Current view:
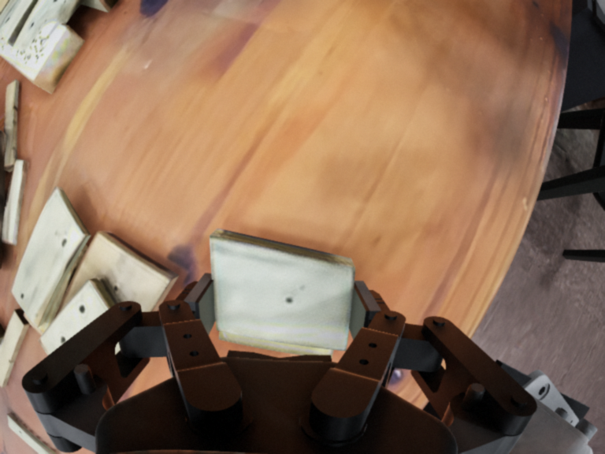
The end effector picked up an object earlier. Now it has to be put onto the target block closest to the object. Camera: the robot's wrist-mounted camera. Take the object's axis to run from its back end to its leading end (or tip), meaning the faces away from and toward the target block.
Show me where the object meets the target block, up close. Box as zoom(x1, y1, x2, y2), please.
zoom(180, 190, 430, 440)
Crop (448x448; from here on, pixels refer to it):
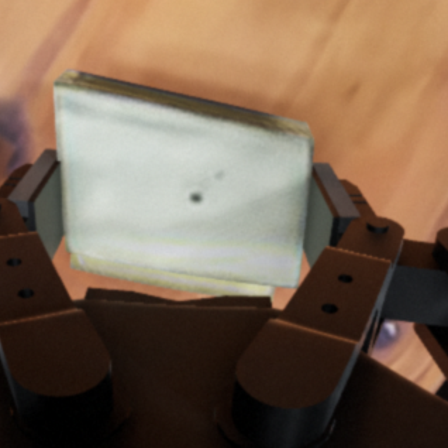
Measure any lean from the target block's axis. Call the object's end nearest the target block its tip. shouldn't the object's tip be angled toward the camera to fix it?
no
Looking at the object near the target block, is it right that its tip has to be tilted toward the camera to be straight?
No
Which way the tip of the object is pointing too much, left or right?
It points too much to the left.
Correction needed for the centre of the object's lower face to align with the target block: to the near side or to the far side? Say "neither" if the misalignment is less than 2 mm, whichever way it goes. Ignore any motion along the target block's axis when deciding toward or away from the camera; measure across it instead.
Far side
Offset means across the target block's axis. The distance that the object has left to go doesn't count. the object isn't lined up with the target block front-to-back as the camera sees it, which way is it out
forward, toward the camera
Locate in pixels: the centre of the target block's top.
(180, 232)
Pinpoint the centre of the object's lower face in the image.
(184, 175)
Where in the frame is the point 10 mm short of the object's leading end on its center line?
(183, 188)
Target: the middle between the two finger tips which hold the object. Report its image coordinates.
(185, 189)
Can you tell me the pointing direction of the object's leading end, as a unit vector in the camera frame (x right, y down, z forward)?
[-0.04, -0.15, 0.99]
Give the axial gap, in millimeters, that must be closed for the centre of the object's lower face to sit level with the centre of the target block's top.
7.1 mm
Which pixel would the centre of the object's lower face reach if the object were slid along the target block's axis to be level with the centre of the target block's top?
(185, 169)
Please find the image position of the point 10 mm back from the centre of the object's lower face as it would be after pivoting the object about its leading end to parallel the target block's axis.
(183, 183)
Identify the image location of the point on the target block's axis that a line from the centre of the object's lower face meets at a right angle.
(179, 240)
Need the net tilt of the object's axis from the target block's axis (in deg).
7 degrees
